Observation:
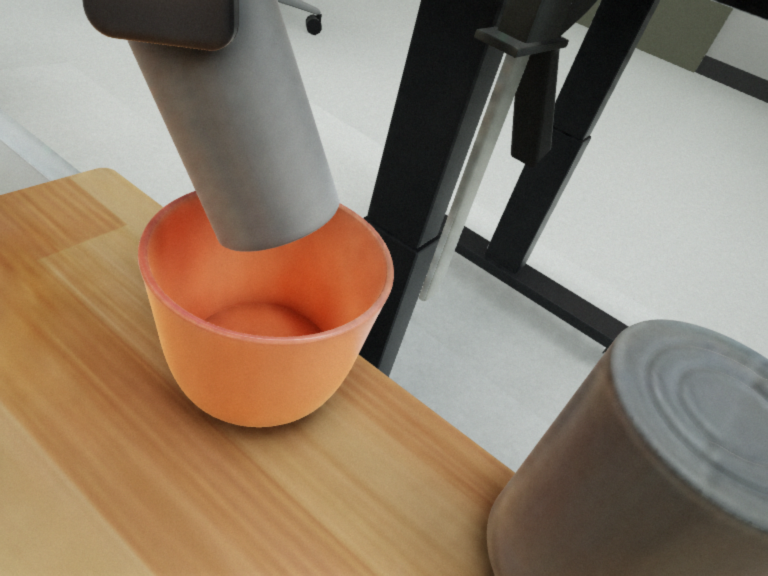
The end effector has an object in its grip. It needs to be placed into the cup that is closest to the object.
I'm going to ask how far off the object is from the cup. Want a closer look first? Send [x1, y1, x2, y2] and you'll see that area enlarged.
[100, 20, 520, 440]
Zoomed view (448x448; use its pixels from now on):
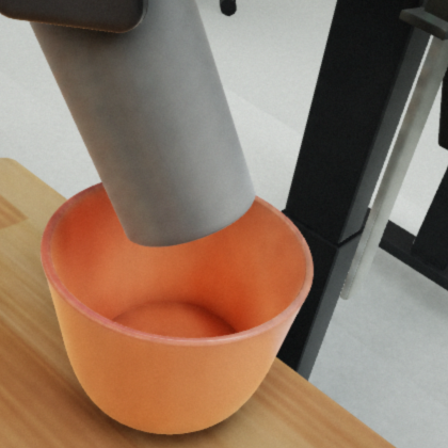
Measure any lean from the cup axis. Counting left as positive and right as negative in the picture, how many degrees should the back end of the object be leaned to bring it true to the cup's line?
-25°
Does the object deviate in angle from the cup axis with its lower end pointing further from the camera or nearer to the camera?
Nearer
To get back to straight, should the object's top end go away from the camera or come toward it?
Toward
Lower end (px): [191, 213]
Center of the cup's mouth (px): [185, 244]
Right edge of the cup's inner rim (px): [305, 260]
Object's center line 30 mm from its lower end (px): [136, 67]
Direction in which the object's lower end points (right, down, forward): [0.23, 0.82, 0.53]
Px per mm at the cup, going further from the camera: 2.8
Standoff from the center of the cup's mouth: 8.7 mm
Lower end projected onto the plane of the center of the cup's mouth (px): [187, 245]
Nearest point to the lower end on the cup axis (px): [189, 212]
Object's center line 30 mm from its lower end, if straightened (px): [208, 74]
